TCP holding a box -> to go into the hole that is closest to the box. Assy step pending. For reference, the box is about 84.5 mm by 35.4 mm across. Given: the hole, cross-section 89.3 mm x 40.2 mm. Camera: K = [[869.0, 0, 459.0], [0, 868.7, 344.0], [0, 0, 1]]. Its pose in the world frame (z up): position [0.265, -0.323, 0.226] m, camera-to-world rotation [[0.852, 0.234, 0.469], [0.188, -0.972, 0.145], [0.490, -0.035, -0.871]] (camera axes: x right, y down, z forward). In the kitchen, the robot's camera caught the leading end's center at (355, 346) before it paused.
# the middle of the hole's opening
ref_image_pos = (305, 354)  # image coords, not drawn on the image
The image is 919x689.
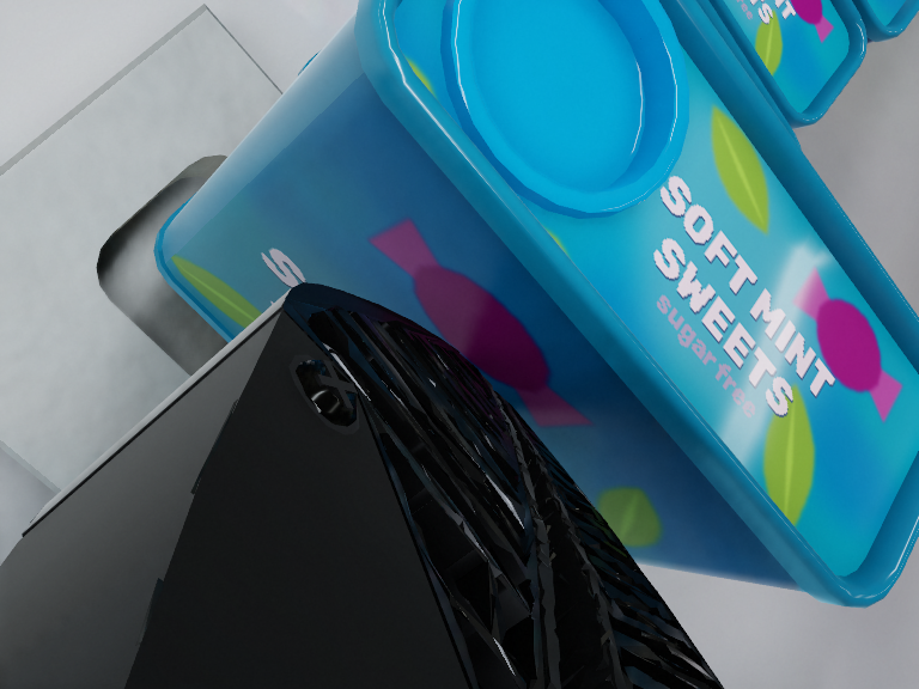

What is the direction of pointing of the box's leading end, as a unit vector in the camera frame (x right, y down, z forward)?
[-0.49, 0.11, 0.87]
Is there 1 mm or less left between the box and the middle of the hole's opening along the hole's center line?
No
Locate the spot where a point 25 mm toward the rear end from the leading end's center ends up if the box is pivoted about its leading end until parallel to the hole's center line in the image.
(410, 342)
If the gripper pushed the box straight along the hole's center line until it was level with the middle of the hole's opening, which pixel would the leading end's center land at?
(325, 349)
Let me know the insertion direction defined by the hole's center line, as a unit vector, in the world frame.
[0.00, 0.00, -1.00]
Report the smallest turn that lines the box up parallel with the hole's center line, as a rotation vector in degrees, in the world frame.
[4, 1, 0]
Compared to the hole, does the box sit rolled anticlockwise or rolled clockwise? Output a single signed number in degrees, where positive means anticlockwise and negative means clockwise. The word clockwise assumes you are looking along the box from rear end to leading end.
-0.7
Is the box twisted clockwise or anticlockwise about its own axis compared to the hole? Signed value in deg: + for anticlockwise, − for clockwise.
-0.7
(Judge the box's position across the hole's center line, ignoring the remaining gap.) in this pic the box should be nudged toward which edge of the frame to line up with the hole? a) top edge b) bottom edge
b
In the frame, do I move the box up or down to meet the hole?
down
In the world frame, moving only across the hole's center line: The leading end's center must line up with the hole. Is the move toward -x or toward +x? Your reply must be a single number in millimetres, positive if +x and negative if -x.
-4
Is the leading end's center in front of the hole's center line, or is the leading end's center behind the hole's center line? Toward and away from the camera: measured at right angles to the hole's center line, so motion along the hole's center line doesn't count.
Behind
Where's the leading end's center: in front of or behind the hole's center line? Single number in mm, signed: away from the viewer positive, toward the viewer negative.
5
